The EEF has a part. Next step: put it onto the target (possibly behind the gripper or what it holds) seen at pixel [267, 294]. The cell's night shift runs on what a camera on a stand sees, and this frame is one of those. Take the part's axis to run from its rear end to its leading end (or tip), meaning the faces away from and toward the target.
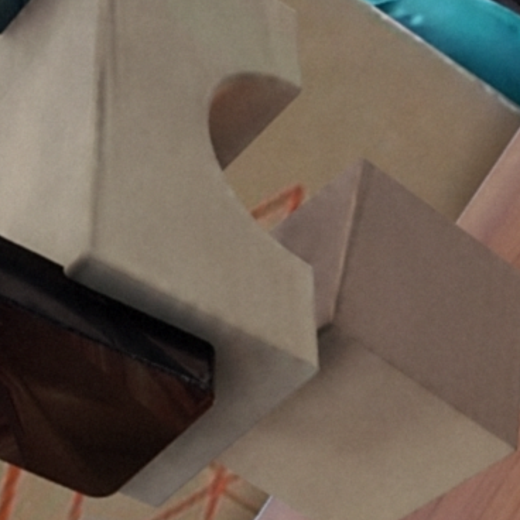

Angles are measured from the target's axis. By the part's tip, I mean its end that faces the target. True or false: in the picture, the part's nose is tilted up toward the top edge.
True

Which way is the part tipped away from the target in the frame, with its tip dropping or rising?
rising

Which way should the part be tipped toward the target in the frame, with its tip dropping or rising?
dropping

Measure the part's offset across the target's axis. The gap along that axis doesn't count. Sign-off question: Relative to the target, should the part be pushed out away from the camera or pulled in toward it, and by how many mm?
Out away from the camera, 2.3 mm

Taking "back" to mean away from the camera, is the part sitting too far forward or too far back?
too far forward

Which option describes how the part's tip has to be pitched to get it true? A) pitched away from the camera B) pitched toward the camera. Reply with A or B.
B

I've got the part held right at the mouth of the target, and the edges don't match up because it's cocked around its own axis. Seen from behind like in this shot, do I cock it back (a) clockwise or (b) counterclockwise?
a

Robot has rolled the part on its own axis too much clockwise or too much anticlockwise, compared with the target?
anticlockwise

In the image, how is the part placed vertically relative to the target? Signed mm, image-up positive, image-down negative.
+2.5 mm
